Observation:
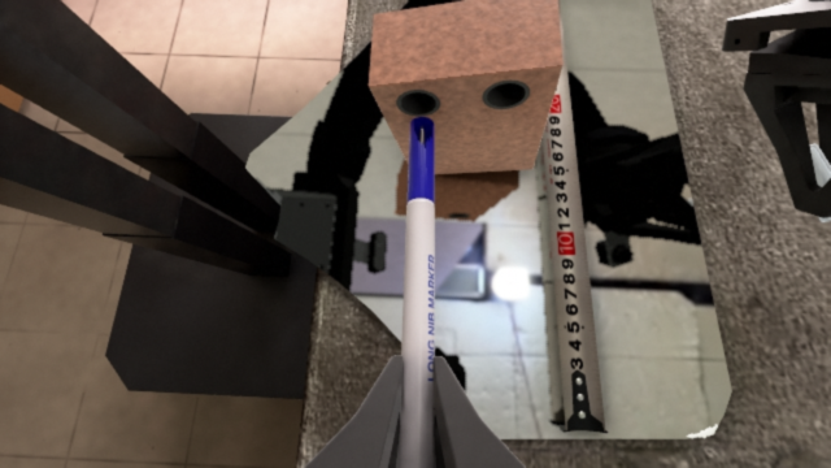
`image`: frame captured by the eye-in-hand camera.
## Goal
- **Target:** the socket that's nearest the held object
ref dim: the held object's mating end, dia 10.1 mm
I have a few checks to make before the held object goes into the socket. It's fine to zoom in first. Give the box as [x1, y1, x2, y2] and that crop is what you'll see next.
[330, 50, 480, 200]
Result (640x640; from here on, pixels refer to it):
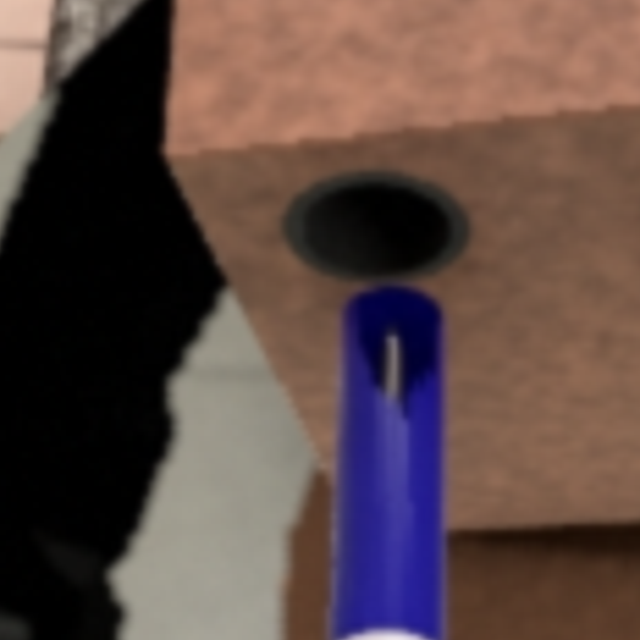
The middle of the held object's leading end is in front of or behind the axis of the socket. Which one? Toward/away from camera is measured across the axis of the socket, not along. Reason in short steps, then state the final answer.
Leading end at (392, 320), socket at (376, 231)
Gap along the axis ≈ 11.3 mm
Pushed straight in, it lands at (395, 219)
Its miss has a component of 12.8 px toward the viewer
Scale that way ≈ 6.02 px/mm
Offset = 12.8 / 6.02 = 2.1 mm
Answer: In front
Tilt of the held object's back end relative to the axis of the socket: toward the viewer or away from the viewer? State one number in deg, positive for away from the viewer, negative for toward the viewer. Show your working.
Leading end at (392, 320)
30 mm back along its center line: (387, 578)
If it were straight, that would be at (383, 606)
The difference has a component of 22.2 px toward the viewer
At about 4.0 px/mm, that's 22.2 / 4.0 = 5.6 mm
Its back end leans asin(5.6 / 30) = 11° that way, so its leading end points away from the viewer
Answer: -11
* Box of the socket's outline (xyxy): [300, 182, 452, 275]
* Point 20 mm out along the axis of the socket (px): (370, 409)
